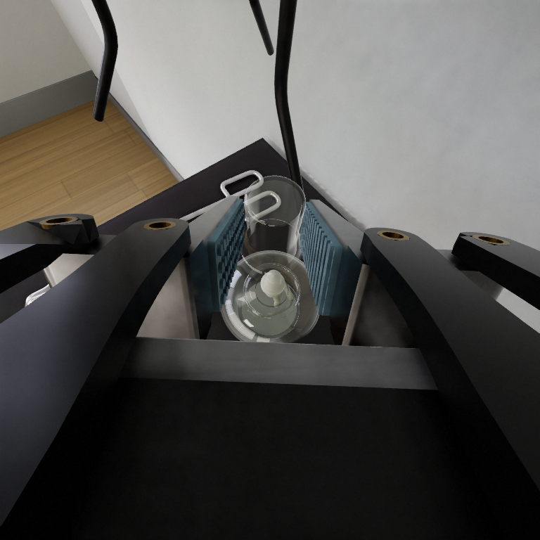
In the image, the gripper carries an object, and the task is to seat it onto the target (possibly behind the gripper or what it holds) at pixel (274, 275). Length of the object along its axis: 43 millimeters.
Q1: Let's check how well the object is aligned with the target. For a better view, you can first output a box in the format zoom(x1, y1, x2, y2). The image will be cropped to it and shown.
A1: zoom(220, 190, 330, 300)
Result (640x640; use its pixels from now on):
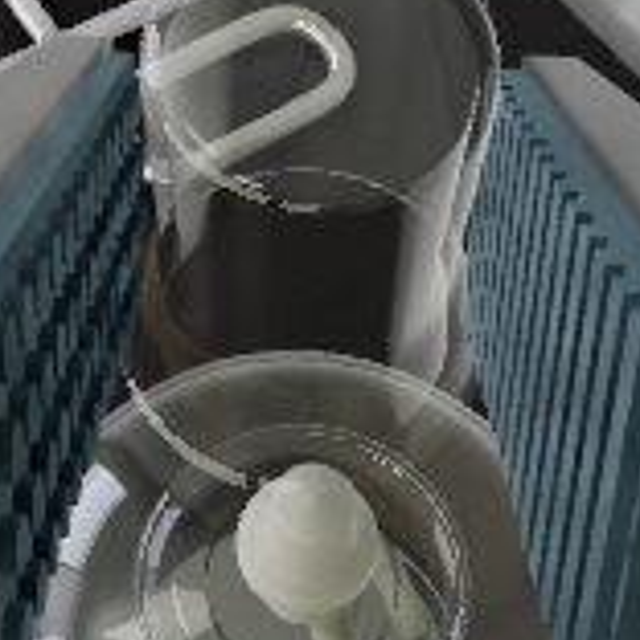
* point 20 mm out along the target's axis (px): (324, 432)
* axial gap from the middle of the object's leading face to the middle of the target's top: 31.3 mm
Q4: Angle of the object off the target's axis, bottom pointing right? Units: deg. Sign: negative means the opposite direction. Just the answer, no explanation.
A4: 0.9
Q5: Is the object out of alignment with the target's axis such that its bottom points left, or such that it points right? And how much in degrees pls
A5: 0.9° right
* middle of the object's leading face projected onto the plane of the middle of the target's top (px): (292, 447)
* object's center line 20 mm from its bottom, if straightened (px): (313, 216)
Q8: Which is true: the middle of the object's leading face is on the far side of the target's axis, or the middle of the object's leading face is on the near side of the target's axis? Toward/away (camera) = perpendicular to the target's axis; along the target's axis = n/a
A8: far side
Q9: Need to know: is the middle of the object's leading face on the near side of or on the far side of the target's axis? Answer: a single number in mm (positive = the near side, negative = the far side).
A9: -5.8
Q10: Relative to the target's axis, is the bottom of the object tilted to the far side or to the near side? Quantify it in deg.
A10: 0.6° to the near side
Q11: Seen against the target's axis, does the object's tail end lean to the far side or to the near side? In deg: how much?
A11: 0.6° to the far side
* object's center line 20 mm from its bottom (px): (310, 213)
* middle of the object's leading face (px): (303, 327)
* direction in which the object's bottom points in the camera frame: [-0.02, 0.36, 0.93]
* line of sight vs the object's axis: 27.3°
